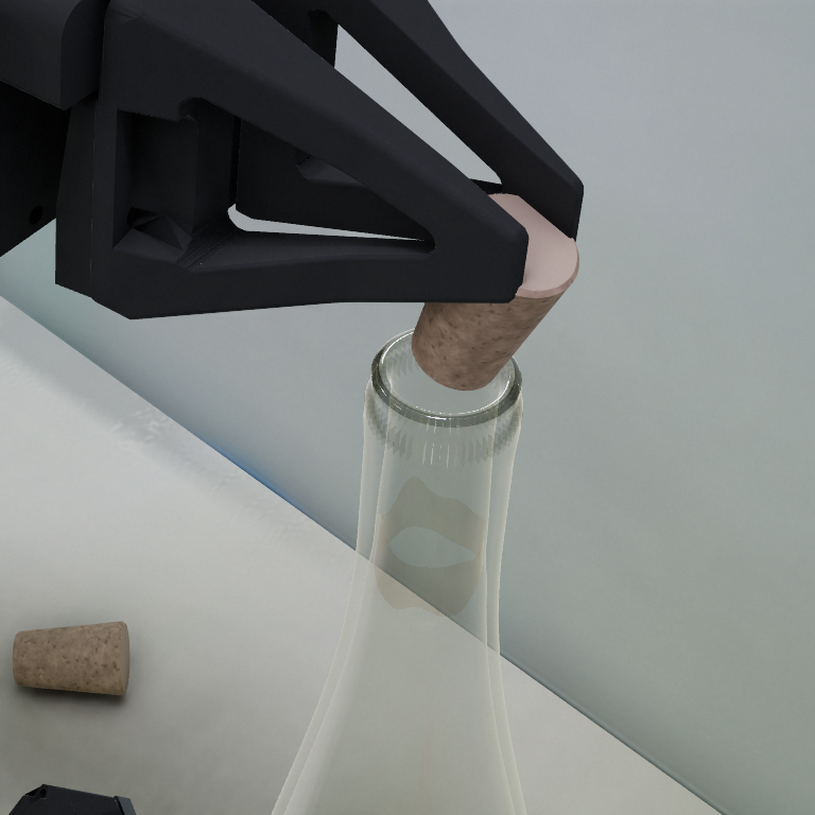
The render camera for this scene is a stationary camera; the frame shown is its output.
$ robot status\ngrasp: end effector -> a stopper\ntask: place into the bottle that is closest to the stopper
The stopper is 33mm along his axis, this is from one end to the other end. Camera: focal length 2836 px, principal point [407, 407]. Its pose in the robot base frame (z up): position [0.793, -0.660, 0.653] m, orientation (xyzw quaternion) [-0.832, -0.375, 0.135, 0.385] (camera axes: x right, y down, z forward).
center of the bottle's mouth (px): [447, 370]
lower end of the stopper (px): [453, 355]
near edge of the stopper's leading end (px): [447, 391]
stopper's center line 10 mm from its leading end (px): [472, 322]
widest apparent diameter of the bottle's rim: 119 px
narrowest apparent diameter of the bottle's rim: 78 px
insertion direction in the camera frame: [-0.06, 0.74, 0.67]
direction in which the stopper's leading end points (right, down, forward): [-0.33, 0.57, 0.75]
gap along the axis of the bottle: 5 mm
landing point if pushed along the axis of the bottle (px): [451, 377]
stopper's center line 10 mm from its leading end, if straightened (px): [457, 313]

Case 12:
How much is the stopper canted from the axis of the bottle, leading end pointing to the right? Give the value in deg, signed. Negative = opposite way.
-16.6

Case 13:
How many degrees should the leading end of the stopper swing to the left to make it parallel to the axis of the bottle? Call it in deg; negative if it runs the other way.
-16.6

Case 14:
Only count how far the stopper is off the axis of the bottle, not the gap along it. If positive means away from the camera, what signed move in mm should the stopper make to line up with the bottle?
+2 mm

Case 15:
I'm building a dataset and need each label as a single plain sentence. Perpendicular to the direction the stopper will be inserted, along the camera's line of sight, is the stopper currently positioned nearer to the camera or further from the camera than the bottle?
It is positioned nearer to the camera.

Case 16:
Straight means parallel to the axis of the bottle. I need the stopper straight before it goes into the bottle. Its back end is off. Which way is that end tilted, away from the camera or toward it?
Toward the camera.

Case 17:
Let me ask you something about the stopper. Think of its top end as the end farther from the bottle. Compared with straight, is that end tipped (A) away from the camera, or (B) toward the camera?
B

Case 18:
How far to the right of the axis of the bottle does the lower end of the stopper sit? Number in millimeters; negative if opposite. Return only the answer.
1

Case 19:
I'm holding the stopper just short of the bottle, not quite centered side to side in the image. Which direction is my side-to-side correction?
Leftward.

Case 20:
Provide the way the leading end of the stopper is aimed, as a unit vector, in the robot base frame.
[-0.31, -0.08, -0.95]

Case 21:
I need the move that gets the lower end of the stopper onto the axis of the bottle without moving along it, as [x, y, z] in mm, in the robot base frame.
[-1.7, 0.6, 0.0]

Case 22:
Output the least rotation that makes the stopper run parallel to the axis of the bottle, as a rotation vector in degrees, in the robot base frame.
[5, -18, 0]
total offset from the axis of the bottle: 2 mm
